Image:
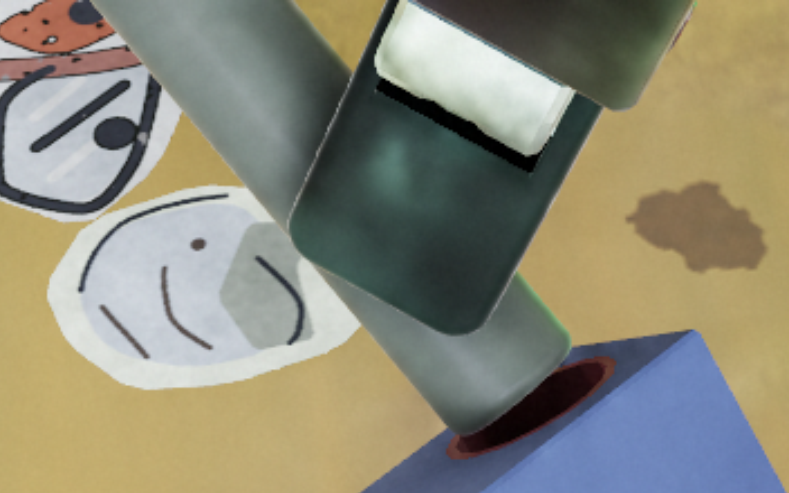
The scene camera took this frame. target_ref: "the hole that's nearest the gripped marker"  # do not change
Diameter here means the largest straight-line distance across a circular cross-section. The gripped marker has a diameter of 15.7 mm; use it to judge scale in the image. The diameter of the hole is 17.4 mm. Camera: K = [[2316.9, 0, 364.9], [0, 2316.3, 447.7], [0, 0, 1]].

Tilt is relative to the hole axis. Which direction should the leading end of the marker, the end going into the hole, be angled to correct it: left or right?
left
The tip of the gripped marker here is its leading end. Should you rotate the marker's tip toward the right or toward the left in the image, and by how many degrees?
Toward the left, 10°
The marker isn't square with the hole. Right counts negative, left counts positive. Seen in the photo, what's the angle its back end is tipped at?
10°
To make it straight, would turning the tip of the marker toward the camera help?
No
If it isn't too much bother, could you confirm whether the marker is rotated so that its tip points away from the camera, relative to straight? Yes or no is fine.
No
